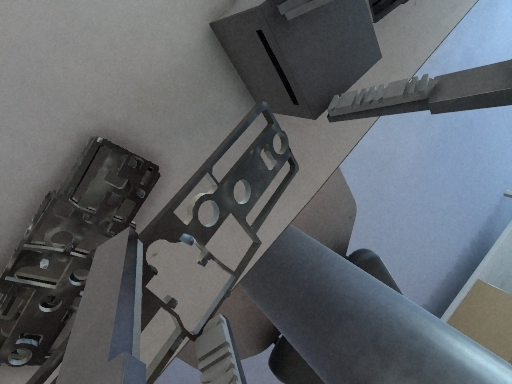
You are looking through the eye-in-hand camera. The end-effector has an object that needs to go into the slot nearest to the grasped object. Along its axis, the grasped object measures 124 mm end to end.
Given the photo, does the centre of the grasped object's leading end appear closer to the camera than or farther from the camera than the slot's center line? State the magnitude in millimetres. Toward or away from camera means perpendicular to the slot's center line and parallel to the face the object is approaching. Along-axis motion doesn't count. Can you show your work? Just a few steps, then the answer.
Leading end at [283, 133], slot at [279, 70]
Gap along the axis ≈ 20.4 mm
Pushed straight in, it lands at [313, 106]
Its miss has a component of 3.6 px closer to the camera
Scale that way ≈ 1.06 px/mm
Offset = 3.6 / 1.06 = 3.4 mm
Final answer: closer, 3.4 mm
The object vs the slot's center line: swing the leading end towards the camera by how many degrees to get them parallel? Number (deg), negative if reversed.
+18
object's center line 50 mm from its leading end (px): [220, 214]
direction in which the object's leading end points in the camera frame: [0.52, -0.71, 0.47]
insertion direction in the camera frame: [0.71, -0.68, 0.20]
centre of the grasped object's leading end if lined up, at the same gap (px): [248, 96]
